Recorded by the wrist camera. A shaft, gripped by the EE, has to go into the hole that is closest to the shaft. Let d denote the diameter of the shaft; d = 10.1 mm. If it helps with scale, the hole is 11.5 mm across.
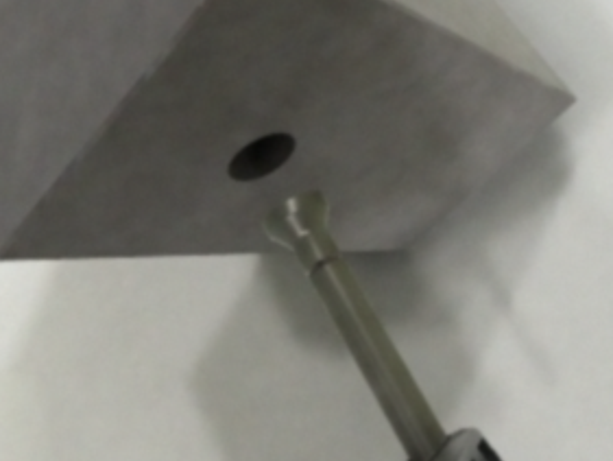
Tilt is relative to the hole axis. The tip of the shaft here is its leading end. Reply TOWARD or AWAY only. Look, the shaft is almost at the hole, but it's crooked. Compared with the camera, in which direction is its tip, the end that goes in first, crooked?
TOWARD
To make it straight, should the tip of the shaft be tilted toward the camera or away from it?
The tip should be tilted 7° away from the camera.
